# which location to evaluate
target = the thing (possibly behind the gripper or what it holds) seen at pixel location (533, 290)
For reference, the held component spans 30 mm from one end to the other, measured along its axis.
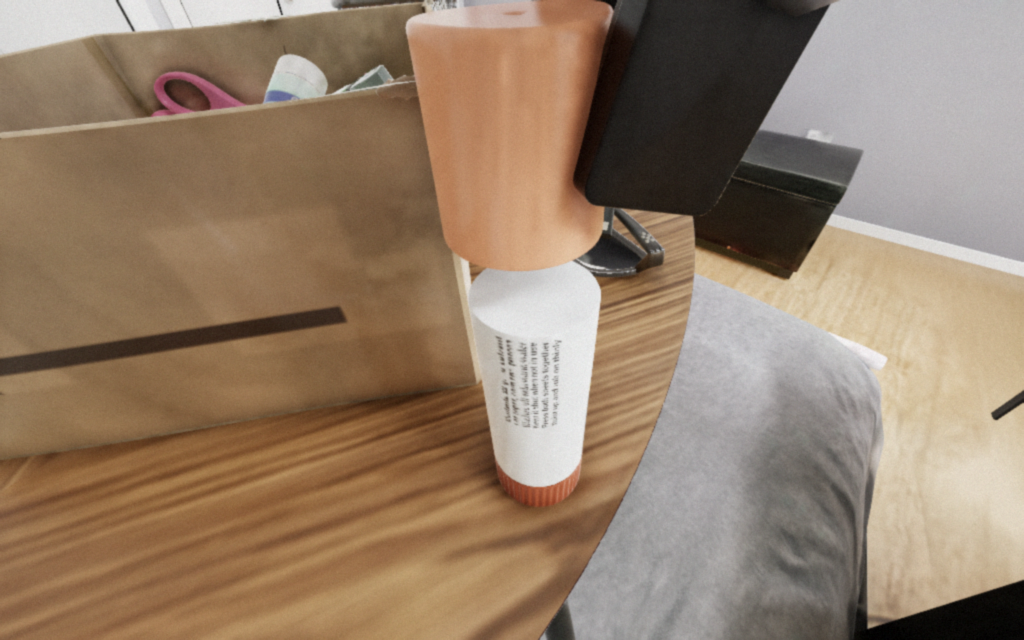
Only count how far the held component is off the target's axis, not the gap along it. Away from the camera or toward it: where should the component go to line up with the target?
Away from it
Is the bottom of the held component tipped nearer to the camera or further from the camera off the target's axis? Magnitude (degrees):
further, 1 deg
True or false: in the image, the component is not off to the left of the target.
False
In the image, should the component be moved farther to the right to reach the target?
Yes
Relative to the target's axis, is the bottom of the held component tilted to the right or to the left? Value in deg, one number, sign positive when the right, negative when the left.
0
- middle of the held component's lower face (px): (522,225)
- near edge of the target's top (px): (536,337)
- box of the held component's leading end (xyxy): [443, 189, 602, 272]
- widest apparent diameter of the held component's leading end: 159 px
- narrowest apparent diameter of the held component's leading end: 82 px
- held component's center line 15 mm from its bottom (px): (519,136)
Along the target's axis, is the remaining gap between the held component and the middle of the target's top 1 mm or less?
no
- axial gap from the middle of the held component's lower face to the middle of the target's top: 15.3 mm
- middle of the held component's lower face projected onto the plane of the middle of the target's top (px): (525,293)
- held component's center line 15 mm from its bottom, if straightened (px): (518,135)
